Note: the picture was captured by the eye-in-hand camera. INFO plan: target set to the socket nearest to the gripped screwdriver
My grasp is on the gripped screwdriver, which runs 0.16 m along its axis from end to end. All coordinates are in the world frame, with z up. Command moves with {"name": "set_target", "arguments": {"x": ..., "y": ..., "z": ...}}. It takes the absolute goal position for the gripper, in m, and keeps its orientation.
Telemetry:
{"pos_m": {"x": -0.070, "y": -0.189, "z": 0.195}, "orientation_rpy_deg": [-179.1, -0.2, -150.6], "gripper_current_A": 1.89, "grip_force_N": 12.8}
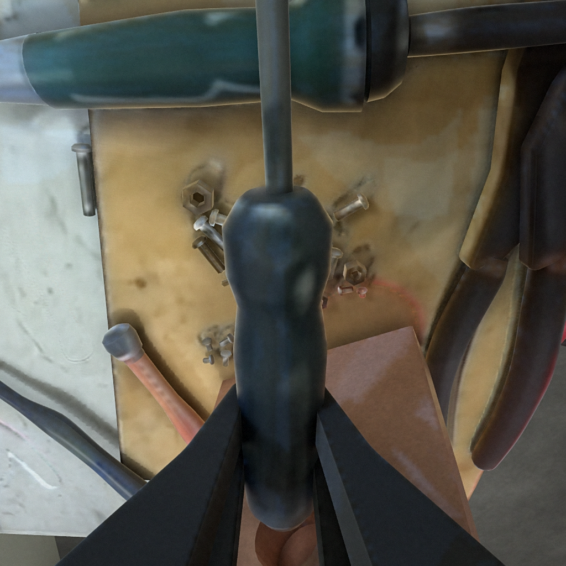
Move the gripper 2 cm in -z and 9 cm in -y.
{"name": "set_target", "arguments": {"x": -0.070, "y": -0.279, "z": 0.175}}
